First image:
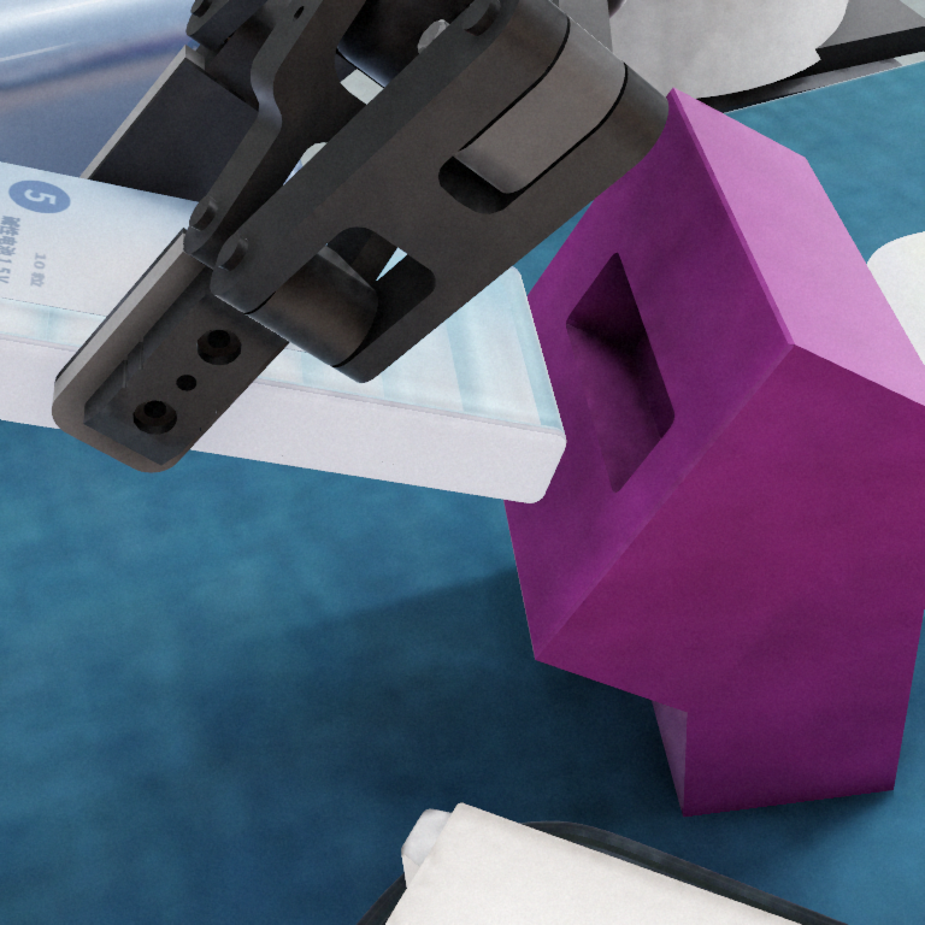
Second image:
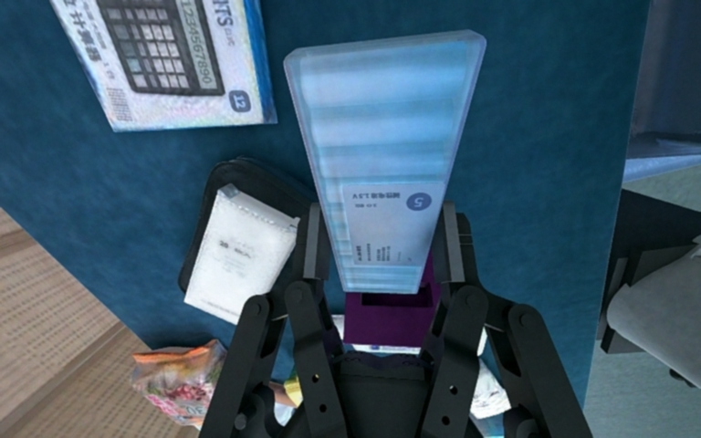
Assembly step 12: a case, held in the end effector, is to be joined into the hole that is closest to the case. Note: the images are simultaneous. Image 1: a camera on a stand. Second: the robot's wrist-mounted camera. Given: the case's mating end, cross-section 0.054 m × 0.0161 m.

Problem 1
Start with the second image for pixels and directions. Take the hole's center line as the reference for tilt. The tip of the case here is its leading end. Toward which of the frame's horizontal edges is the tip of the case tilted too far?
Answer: Toward the bottom edge
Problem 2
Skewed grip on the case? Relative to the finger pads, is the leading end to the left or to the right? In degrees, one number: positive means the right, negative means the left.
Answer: 0
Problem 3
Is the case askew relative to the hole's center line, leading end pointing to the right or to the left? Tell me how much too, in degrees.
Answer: 1° right
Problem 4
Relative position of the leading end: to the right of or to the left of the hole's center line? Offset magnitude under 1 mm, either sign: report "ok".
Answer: Left
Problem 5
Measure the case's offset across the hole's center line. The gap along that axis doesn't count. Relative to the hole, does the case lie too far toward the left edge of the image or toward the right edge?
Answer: It lies too far toward the left edge.
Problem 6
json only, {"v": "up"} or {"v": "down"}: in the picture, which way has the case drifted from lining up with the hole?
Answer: {"v": "up"}
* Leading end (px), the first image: (532, 380)
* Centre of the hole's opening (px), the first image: (615, 366)
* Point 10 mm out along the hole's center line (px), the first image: (573, 347)
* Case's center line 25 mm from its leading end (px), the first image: (402, 356)
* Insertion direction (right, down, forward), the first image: [0.85, 0.34, 0.39]
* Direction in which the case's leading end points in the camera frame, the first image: [0.94, 0.16, 0.29]
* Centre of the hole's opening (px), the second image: (395, 293)
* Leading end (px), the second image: (379, 283)
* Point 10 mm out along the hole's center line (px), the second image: (397, 290)
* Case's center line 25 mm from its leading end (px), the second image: (379, 266)
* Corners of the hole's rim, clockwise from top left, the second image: (361, 280), (430, 282), (433, 307), (360, 305)
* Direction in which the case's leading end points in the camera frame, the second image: [0.10, 0.68, 0.73]
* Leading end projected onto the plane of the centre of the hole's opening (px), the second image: (378, 289)
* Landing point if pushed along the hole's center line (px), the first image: (621, 419)
